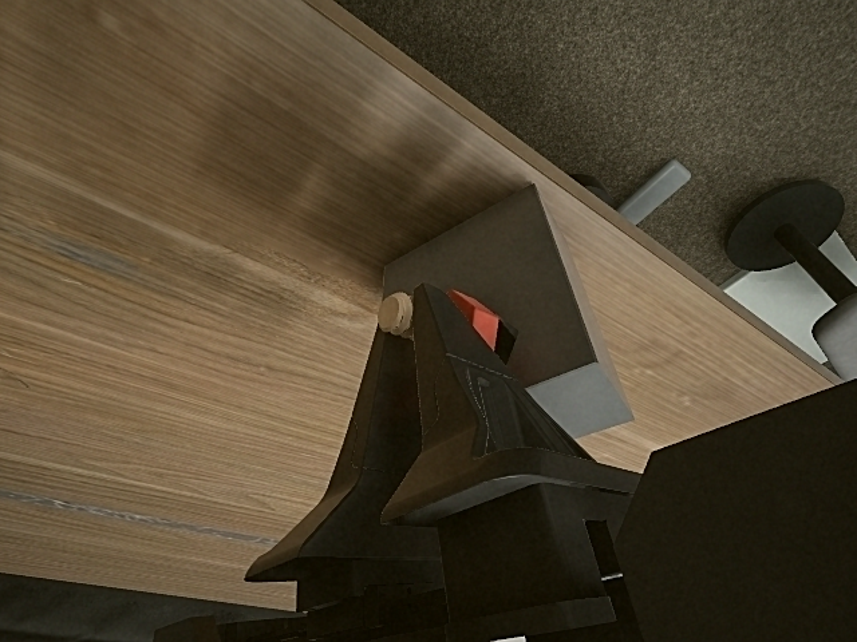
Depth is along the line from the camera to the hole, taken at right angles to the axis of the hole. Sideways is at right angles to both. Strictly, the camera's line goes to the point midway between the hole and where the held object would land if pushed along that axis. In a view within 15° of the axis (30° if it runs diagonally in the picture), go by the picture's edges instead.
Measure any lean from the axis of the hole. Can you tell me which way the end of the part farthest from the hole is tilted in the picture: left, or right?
Left
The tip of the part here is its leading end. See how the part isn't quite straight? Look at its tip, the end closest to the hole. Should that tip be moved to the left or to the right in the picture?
Left
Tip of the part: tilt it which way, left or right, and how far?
19° to the left
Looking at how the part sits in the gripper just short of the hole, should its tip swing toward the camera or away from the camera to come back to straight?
Its tip should swing 8° toward the camera.
